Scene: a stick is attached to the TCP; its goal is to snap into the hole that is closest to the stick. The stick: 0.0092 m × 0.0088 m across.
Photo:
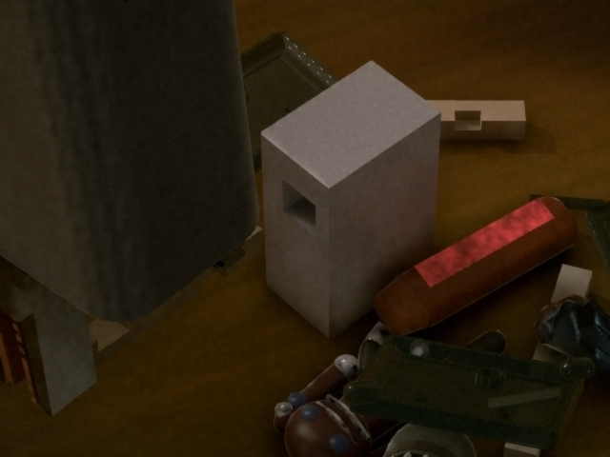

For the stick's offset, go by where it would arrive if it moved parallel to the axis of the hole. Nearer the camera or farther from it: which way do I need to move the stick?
Farther from it.
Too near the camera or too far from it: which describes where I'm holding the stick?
Too near the camera.
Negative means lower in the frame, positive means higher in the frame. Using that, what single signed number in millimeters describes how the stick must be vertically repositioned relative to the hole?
-2.0 mm
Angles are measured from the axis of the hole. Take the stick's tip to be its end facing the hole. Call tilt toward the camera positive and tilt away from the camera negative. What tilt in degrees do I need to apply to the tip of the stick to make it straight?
+10.8°
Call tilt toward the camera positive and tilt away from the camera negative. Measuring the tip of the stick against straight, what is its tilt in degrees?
-10.8°
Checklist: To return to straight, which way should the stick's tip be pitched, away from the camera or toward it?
The tip should be pitched 10.8° toward the camera.
